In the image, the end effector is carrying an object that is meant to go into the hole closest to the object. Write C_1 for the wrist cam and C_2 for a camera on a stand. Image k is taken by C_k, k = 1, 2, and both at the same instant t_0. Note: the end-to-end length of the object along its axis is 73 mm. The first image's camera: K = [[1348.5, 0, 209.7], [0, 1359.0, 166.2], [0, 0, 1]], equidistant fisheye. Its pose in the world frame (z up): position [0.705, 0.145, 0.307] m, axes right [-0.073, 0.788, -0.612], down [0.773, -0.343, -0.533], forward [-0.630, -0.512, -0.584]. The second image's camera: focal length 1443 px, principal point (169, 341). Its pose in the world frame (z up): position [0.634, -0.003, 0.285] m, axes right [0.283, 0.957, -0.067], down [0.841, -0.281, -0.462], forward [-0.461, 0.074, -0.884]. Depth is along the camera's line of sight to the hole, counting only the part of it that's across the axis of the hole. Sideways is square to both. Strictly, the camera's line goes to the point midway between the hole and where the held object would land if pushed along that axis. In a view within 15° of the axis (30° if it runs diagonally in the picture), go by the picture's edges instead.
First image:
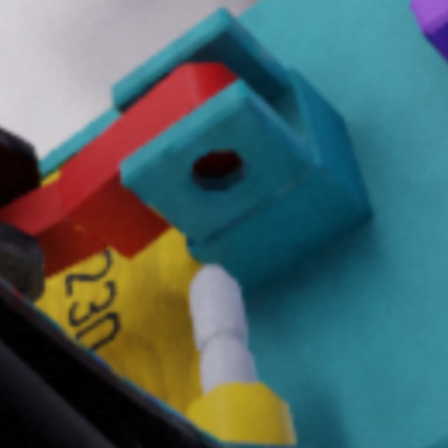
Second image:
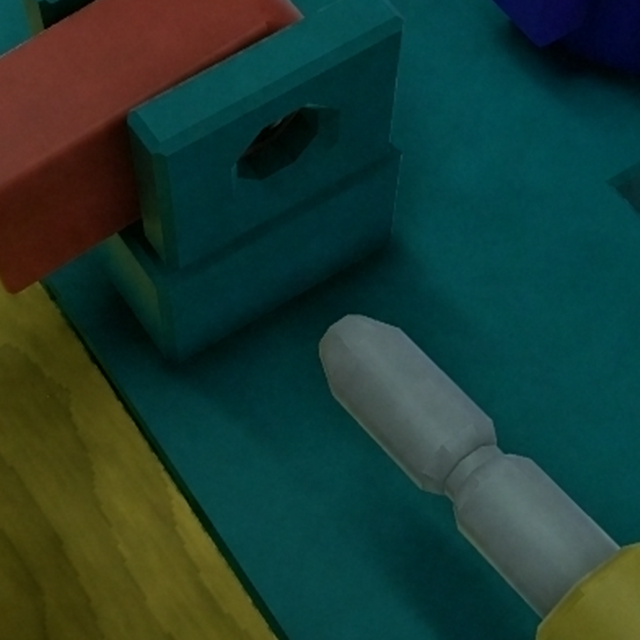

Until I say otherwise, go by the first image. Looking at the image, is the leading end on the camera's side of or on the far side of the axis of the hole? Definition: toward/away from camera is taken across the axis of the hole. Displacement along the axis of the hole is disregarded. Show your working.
The first image: leading end at (211, 276), hole at (219, 175)
The second image: leading end at (338, 333), hole at (285, 152)
Let g be the gap along the axis, d the offset away from the first image's camera, and s the offset to the right in the first image
s ≈ -4.3 mm
In the first image it looks 16.4 mm out along the axis: 0.69 g + 0.73 d + 0.01 s = 16.4
In the second image it looks -6.4 mm across the axis (right is positive): -0.78 d + 0.62 s = -6.4
Solving: g = 18.8 mm, d = 4.8 mm
So: far side
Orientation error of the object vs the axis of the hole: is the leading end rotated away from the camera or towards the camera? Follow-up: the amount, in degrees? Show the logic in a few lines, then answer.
If it were straight, the object would be seen about 48° from end-on
It's seen about 39° from end-on
Its back end leans 48 - 39 = 9° towards the camera, so its leading end points away from the camera
So: away, 9°
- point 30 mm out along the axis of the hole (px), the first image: (242, 302)
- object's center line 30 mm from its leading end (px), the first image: (232, 399)
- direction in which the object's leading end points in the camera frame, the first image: [-0.11, -0.55, 0.83]
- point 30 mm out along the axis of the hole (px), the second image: (465, 384)
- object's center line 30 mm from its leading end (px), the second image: (564, 566)
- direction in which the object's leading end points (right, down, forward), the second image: [-0.56, -0.64, 0.52]
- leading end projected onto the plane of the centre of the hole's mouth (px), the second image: (233, 191)
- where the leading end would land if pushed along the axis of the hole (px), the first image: (198, 198)
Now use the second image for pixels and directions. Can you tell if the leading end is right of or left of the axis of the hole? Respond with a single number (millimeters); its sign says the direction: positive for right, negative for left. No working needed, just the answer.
-6.4
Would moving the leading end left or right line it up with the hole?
right
